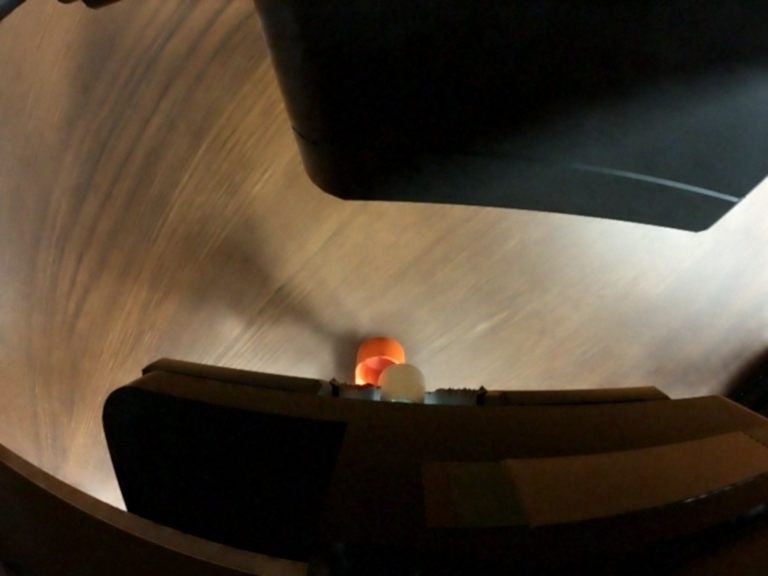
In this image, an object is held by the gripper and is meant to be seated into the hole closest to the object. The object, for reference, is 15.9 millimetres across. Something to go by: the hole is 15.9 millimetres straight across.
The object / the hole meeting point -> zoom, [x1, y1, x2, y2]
[330, 300, 470, 440]
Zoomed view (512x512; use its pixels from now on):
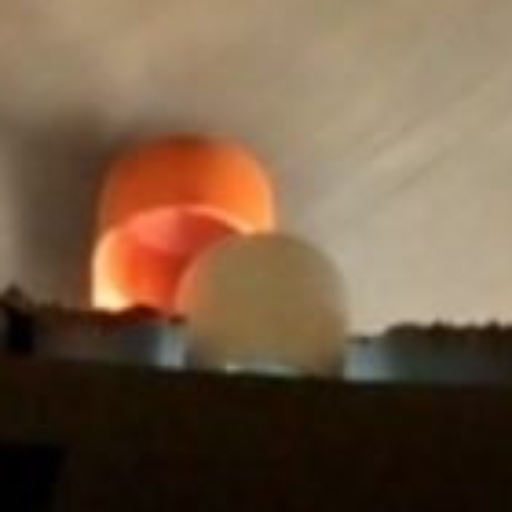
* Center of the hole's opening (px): [183, 268]
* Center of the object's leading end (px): [262, 302]
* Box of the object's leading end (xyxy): [176, 227, 348, 373]
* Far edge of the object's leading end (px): [260, 373]
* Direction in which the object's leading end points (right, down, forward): [0.05, -0.30, 0.95]
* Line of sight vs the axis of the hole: 45°
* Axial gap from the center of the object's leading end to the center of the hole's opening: 13 mm
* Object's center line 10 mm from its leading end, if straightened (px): [264, 385]
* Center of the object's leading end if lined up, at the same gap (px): [179, 361]
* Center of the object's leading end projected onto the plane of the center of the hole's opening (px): [260, 209]

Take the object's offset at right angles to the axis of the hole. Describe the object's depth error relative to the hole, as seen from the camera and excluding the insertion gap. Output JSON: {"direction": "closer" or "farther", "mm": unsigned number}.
{"direction": "closer", "mm": 8}

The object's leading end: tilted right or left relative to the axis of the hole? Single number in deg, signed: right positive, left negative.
2

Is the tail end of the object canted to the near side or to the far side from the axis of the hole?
Near side
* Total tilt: 14°
